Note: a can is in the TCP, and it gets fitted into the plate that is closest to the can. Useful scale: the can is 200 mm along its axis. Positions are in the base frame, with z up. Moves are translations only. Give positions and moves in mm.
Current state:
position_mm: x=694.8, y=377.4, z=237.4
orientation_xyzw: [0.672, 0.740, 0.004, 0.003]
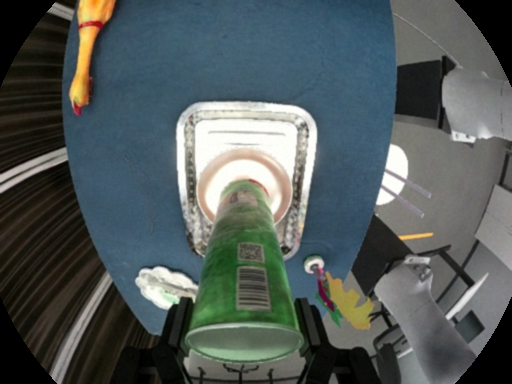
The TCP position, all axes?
x=694.8, y=377.4, z=237.4
